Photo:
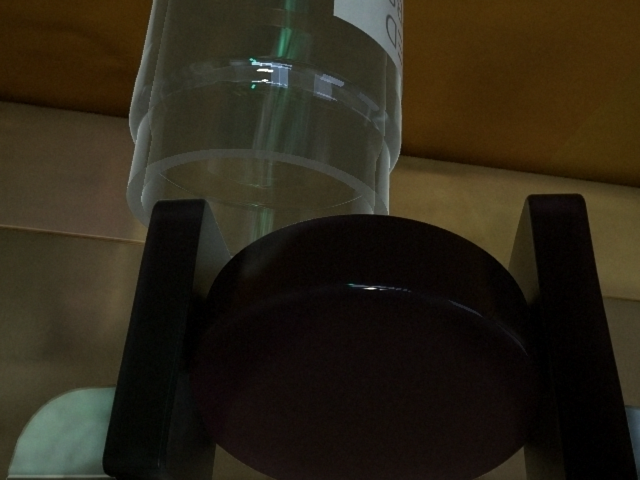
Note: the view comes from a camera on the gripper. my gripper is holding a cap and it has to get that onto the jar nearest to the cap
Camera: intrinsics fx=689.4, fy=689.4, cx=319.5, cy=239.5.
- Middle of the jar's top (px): (258, 216)
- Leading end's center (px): (364, 336)
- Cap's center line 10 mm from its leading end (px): (362, 397)
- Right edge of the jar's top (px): (388, 225)
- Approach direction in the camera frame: [0.06, -0.91, 0.40]
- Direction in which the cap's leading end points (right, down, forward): [0.07, -0.66, 0.75]
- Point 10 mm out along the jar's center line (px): (252, 279)
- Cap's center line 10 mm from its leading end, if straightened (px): (361, 410)
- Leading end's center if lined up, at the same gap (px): (246, 331)
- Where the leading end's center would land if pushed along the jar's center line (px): (368, 220)
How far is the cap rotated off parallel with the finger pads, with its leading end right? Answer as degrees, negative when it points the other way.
0
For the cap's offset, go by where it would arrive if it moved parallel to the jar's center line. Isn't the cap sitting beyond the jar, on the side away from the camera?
No
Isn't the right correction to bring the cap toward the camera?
No
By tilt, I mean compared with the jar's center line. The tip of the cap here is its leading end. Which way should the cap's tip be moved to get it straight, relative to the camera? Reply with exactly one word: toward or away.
toward
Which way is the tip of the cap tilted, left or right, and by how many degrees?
Right, 2 degrees
